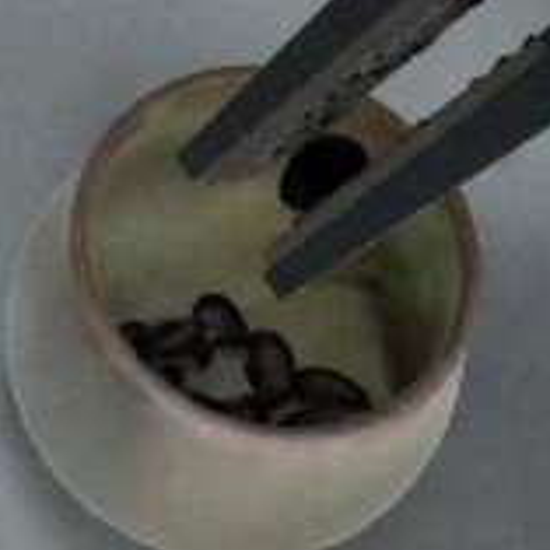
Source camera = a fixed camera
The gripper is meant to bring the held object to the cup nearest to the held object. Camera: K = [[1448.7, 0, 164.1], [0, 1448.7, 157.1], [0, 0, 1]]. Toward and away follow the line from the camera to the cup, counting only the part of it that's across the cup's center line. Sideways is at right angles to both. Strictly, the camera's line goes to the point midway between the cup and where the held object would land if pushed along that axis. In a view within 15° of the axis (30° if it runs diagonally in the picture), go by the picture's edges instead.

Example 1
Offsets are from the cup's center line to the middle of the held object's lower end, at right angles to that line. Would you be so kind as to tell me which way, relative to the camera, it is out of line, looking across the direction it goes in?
Toward the camera
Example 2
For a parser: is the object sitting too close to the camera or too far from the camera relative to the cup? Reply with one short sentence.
It is too close to the camera.
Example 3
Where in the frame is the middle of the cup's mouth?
[280, 240]
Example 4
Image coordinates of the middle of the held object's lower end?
[320, 178]
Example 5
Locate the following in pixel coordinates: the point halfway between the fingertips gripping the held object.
[277, 201]
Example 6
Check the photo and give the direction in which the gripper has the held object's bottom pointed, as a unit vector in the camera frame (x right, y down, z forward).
[-0.16, 0.38, 0.91]
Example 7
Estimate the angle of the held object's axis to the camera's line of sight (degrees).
27°
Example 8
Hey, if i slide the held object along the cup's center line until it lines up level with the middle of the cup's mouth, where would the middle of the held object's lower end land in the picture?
[280, 254]
